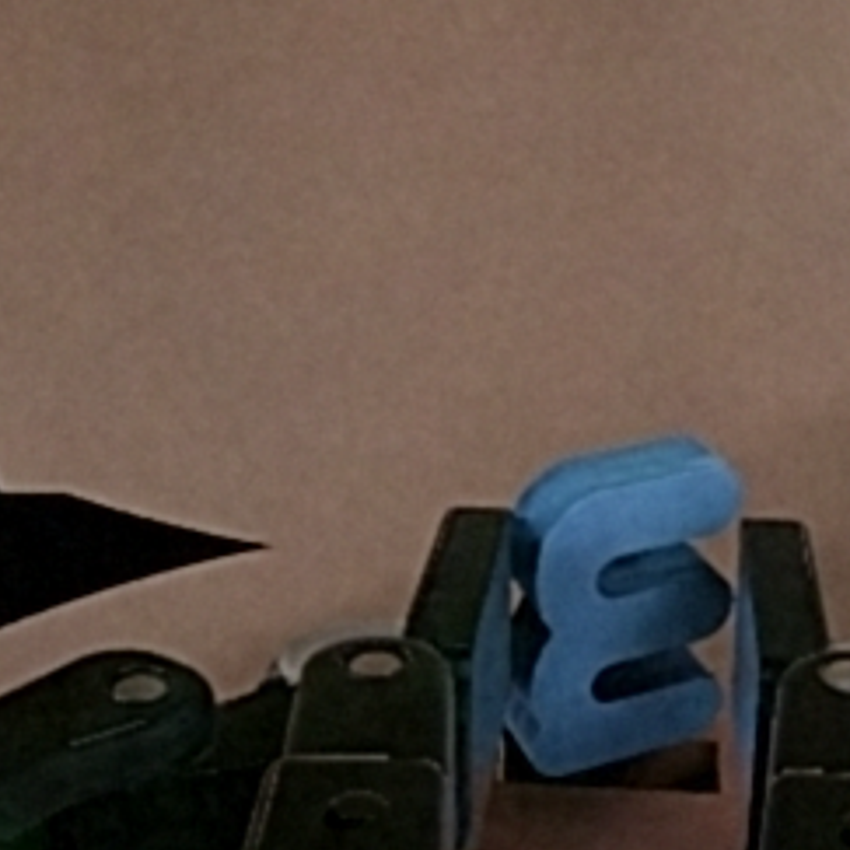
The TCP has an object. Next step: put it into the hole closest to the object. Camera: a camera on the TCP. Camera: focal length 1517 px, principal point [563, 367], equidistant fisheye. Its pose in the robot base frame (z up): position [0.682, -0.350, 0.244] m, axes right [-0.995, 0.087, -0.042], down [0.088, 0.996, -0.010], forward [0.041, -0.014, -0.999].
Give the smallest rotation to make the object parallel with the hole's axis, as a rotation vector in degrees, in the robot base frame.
[-1, 0, 0]
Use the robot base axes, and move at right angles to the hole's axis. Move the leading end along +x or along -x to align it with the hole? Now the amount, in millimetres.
0.0 mm
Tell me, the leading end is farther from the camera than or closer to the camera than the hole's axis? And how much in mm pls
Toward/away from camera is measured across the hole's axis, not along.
0.6 mm closer
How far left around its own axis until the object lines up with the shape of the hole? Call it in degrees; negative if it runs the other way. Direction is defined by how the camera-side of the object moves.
28
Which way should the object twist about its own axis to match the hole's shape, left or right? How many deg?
28° left
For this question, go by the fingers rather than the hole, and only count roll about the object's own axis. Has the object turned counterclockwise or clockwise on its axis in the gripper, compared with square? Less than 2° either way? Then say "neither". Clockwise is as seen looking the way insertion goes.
Counterclockwise
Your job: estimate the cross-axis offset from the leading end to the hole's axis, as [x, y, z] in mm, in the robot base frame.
[0.0, -0.3, -0.6]
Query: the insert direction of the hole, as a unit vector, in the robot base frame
[0.13, 0.89, -0.44]
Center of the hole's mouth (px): [609, 760]
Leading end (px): [611, 739]
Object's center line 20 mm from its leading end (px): [620, 597]
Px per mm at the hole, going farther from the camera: 5.4
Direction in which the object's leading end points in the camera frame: [-0.03, 0.91, 0.42]
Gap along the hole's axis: 3.8 mm
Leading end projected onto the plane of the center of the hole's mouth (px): [609, 764]
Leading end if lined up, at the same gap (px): [611, 736]
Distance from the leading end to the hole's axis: 0.6 mm
